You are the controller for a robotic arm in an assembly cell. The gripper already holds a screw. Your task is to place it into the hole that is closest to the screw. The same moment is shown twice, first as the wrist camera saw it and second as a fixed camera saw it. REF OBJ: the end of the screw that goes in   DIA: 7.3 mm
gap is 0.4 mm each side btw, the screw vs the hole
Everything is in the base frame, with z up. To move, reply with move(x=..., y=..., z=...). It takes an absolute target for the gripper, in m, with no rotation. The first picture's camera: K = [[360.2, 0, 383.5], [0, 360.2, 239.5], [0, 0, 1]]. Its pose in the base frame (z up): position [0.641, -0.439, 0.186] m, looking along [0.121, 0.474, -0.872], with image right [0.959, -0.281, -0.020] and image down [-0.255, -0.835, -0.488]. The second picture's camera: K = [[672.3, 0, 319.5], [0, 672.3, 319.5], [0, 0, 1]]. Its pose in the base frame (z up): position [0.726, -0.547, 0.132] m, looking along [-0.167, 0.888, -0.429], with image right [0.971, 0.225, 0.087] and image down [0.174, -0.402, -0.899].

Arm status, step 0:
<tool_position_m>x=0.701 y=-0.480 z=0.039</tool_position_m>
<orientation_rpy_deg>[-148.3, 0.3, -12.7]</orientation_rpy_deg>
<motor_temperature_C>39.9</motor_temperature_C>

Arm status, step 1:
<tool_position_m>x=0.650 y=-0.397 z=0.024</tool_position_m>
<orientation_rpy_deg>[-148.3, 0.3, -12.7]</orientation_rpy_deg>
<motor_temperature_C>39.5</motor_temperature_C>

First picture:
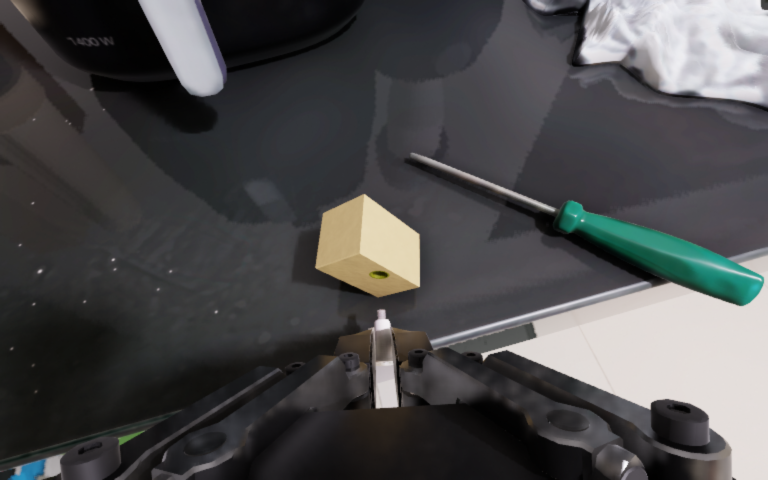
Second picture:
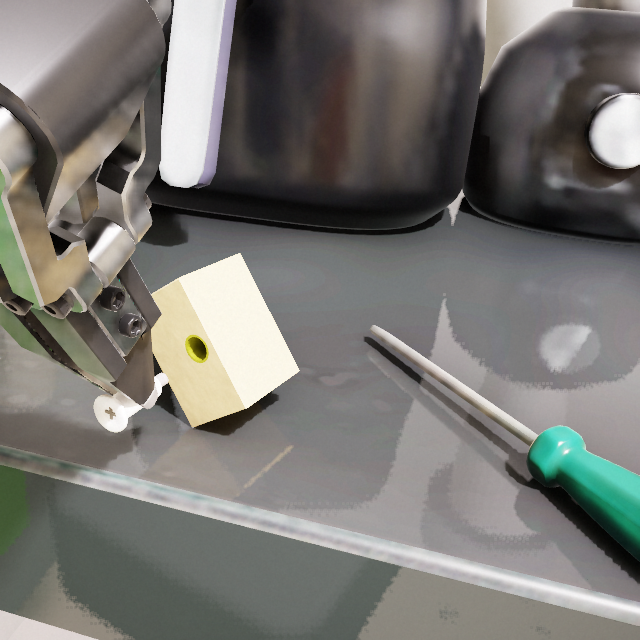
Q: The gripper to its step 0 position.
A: move(x=0.701, y=-0.480, z=0.039)
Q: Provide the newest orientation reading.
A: [-148.3, 0.3, -12.7]
